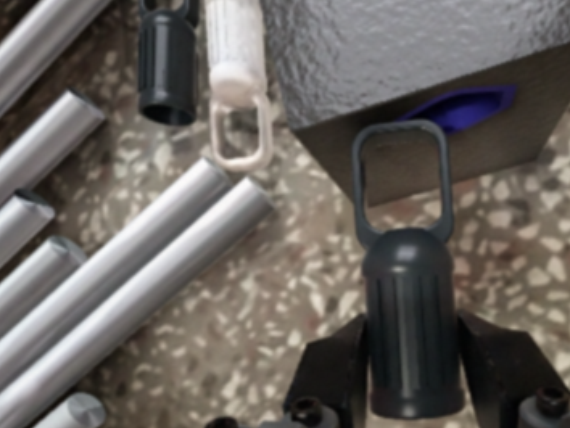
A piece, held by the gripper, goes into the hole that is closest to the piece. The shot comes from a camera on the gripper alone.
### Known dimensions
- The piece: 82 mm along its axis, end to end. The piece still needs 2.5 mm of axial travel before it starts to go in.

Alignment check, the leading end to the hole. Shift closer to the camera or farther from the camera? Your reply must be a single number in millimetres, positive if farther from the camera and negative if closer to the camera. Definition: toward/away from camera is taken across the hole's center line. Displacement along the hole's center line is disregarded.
9.7

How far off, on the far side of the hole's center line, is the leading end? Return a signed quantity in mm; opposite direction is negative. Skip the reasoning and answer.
-9.7

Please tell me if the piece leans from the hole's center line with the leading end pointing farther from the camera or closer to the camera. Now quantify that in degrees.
0°
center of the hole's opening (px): [449, 115]
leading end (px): [397, 127]
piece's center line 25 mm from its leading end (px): [403, 211]
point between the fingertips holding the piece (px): [410, 319]
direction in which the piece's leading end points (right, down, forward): [-0.07, -1.00, 0.04]
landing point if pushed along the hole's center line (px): [395, 119]
